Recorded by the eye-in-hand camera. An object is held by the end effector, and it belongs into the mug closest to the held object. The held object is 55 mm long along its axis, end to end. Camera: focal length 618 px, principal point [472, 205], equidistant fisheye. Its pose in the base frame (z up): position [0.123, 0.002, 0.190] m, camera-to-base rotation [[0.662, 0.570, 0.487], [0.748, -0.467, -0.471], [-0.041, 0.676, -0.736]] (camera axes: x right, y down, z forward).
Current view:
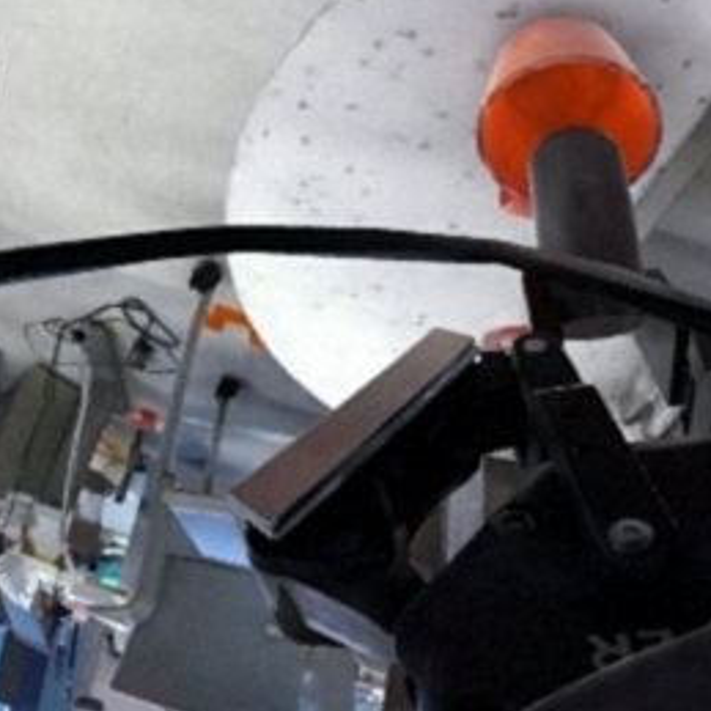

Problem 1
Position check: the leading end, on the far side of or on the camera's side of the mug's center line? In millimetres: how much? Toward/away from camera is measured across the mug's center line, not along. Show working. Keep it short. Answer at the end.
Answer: Leading end at [573, 148], mug at [570, 139]
Gap along the axis ≈ 4.6 mm
Pushed straight in, it lands at [572, 139]
Its miss has a component of 0.8 px away from the camera
Scale that way ≈ 2.65 px/mm
Offset = 0.8 / 2.65 = 0.3 mm
=> 0.3 mm to the far side

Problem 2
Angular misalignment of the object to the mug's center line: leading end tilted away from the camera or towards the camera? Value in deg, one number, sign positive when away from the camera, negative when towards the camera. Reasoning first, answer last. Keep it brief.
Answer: Leading end at [573, 148]
50 mm back along its center line: [596, 311]
If it were straight, that would be at [590, 277]
The difference has a component of 44.6 px away from the camera
At about 2.5 px/mm, that's 44.6 / 2.5 = 17.8 mm
Its tail end leans asin(17.8 / 50) = 21° that way, so its leading end points towards the camera
=> -21

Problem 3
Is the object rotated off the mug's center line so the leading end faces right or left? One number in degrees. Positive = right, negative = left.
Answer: -1

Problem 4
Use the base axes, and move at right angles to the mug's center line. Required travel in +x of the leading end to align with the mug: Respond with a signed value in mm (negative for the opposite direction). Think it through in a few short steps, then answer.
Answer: Move right ≈ -0.6 mm, along [0.49, 0.87, 0.00]
Move away from the camera ≈ -0.3 mm, along [0.87, -0.49, 0.00]
x: -0.6 × 0.49 + -0.3 × 0.87 = -0.6 mm
=> -0.6

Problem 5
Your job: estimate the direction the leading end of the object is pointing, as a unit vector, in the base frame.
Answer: [-0.32, 0.17, -0.93]

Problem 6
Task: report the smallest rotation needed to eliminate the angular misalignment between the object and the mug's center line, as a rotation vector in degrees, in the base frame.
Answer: [-10, -18, 0]

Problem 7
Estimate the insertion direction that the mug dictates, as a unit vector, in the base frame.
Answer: [0.00, 0.00, -1.00]
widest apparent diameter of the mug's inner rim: 173 px
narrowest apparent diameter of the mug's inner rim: 139 px
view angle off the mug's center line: 37°
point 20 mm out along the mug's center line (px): [576, 182]
